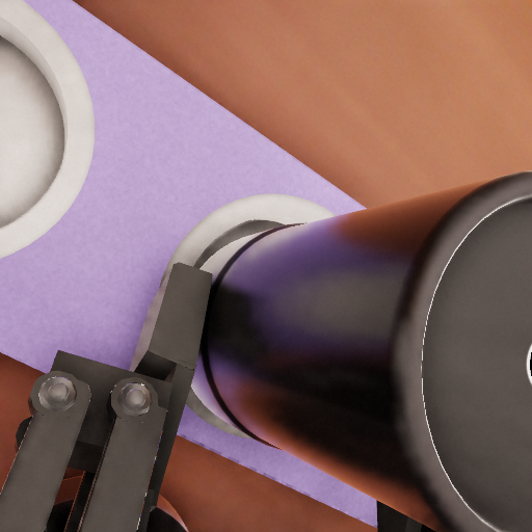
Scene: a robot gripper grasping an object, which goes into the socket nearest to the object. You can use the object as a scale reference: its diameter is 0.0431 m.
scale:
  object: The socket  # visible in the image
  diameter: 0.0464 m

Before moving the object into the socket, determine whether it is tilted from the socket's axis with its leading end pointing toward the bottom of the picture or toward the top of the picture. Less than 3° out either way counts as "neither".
Down

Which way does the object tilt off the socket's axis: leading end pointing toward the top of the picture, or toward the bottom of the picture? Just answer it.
Down

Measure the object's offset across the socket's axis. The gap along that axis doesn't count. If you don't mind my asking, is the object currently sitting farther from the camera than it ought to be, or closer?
closer

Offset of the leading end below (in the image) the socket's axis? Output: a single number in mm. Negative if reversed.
+3

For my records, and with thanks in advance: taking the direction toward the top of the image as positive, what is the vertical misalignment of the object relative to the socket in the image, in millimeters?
-3 mm
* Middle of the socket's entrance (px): [277, 316]
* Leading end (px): [273, 331]
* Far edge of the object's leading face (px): [356, 352]
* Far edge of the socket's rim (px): [360, 338]
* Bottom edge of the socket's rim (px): [251, 415]
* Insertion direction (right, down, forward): [-0.37, -0.01, 0.93]
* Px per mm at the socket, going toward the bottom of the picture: 4.3
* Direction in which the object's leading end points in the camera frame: [-0.38, 0.06, 0.92]
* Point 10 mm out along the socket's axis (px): [295, 320]

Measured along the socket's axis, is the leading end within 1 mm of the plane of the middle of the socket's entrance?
No
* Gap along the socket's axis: 7 mm
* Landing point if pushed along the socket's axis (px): [262, 328]
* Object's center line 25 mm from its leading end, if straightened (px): [327, 347]
